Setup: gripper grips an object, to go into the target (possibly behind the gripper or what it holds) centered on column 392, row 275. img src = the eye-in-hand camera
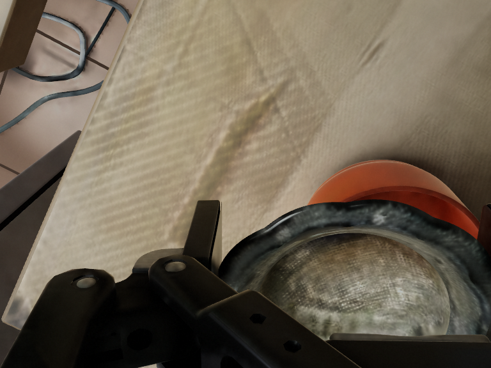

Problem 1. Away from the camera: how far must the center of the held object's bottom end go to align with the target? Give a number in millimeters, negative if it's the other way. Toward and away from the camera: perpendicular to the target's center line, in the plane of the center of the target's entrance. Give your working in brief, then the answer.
Leading end at (345, 288), target at (392, 275)
Gap along the axis ≈ 19.7 mm
Pushed straight in, it lands at (340, 259)
Its miss has a component of 27.0 px nearer to the camera
Scale that way ≈ 2.25 px/mm
Offset = 27.0 / 2.25 = 12.0 mm
So: 12.0

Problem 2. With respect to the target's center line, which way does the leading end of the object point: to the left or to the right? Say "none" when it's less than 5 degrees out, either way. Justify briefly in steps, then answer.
Leading end at (345, 288)
20 mm back along its center line: (351, 325)
If it were straight, that would be at (352, 325)
The difference has a component of 0.8 px to the left
At about 3.26 px/mm, that's 0.8 / 3.26 = 0.2 mm
Its tail end leans asin(0.2 / 20) = 1° that way, so its leading end points to the right
So: none

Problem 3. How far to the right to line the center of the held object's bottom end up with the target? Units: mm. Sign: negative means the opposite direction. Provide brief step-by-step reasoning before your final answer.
Leading end at (345, 288), target at (392, 275)
Gap along the axis ≈ 19.7 mm
Pushed straight in, it lands at (340, 259)
Its miss has a component of 45.8 px to the left
Scale that way ≈ 2.66 px/mm
Offset = 45.8 / 2.66 = 17.2 mm
So: 17.2
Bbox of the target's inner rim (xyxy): [299, 191, 489, 349]
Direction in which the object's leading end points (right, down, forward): [0.10, -0.38, 0.92]
